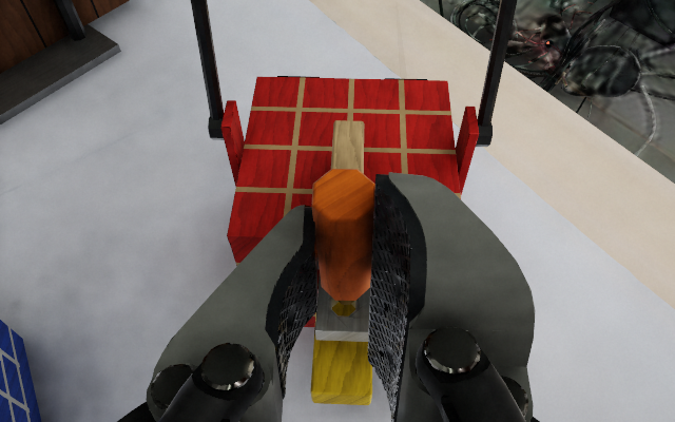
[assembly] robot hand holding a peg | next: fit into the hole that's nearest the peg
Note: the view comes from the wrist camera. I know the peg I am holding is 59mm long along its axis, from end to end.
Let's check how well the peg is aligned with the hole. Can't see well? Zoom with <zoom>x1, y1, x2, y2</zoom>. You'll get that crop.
<zoom>300, 220, 410, 330</zoom>
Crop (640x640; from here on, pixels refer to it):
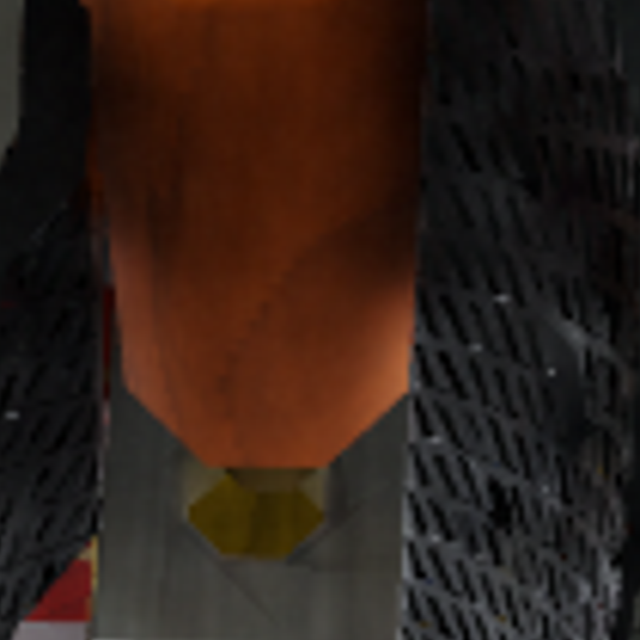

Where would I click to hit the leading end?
(270, 462)

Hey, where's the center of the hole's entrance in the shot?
(255, 483)

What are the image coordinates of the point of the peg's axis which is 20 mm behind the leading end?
(266, 298)

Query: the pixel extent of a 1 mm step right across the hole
19.4

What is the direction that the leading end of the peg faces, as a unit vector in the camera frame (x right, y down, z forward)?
[0.02, 0.51, 0.86]

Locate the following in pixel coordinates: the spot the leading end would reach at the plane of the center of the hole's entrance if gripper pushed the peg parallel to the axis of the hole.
(270, 483)

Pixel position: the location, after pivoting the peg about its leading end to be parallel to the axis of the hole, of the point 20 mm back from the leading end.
(272, 262)

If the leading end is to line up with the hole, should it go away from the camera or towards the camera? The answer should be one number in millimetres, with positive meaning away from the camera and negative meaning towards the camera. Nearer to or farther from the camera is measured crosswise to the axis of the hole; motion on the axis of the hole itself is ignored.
-0.1

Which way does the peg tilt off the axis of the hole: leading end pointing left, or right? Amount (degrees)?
0.7° right

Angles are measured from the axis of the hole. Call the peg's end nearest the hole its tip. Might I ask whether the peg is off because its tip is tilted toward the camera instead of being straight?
No

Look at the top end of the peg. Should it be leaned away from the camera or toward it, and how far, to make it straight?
Away from the camera, 5.3 degrees
